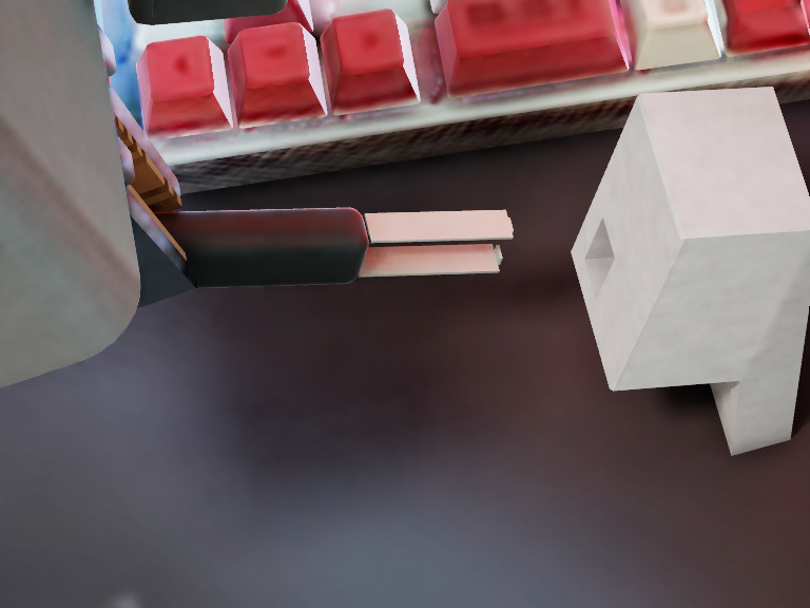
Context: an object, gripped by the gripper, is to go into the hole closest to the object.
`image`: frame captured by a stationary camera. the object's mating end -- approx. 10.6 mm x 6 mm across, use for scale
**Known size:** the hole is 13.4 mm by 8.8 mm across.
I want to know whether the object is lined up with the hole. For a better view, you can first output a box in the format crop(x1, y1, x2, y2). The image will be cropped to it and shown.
crop(330, 40, 700, 410)
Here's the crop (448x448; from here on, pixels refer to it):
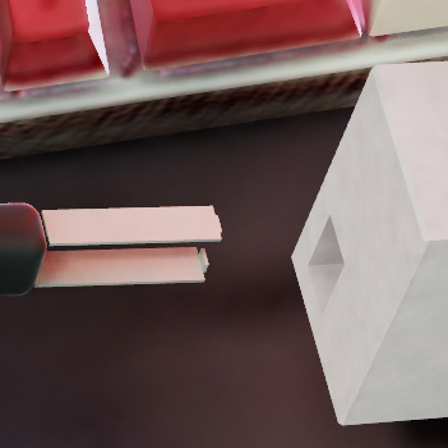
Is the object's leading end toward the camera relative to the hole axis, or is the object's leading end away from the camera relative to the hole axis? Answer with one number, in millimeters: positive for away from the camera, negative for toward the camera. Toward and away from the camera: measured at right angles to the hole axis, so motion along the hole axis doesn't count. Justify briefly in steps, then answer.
Leading end at (211, 244), hole at (325, 265)
Gap along the axis ≈ 15.4 mm
Pushed straight in, it lands at (310, 237)
Its miss has a component of 13.3 px away from the camera
Scale that way ≈ 2.28 px/mm
Offset = 13.3 / 2.28 = 5.8 mm
=> 5.8
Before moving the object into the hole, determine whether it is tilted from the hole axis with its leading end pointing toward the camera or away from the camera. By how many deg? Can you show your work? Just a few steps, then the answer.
If it were straight, the object would be seen about 72° from end-on
It's seen about 71° from end-on
Its back end leans 72 - 71 = 1° toward the camera, so its leading end points away from the camera
=> 1° away
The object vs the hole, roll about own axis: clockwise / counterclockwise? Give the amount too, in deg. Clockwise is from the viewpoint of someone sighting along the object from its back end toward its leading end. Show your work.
Across its leading end, its midline runs from (207, 227) to (216, 260)
Matched to the hole, that would run from (207, 227) to (215, 261)
So it's rolled about 2° counterclockwise
=> 2° counterclockwise
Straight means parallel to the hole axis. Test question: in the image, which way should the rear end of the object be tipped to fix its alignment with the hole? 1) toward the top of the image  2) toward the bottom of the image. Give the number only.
2
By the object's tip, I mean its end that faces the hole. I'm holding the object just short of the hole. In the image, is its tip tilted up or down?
Down
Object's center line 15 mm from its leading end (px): (114, 246)
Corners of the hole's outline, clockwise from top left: (330, 214), (344, 264), (321, 315), (307, 265)
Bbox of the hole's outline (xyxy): [307, 214, 344, 315]
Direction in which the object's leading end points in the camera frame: [0.96, -0.03, 0.29]
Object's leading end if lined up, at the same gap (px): (225, 271)
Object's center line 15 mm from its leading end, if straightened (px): (113, 250)
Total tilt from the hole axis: 2°
